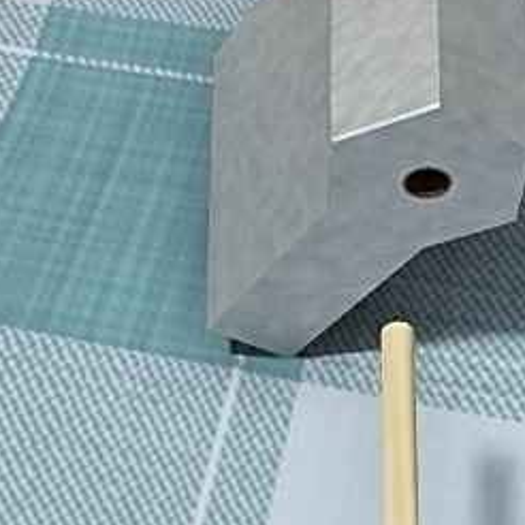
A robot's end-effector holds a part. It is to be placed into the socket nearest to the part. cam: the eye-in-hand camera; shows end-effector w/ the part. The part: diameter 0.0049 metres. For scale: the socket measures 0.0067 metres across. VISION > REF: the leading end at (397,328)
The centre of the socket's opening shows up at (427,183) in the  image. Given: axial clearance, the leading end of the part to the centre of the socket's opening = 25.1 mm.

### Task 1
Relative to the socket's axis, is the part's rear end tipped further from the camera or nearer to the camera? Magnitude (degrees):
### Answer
Further, 5°

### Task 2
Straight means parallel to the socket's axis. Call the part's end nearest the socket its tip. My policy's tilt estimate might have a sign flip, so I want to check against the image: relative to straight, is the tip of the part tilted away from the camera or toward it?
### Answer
The tip is tilted toward the camera.

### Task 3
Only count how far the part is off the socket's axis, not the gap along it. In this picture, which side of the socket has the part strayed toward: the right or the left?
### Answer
It has strayed toward the left.

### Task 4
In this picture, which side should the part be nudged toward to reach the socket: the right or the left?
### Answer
It should be nudged toward the right.

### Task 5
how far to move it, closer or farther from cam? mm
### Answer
closer, 1 mm

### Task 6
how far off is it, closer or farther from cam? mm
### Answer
farther, 1 mm
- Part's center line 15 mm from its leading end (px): (399,420)
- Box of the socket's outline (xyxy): [405, 169, 449, 197]
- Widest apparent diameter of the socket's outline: 44 px
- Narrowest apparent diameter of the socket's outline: 28 px
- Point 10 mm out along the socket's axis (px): (428,238)
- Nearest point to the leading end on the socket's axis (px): (429,323)
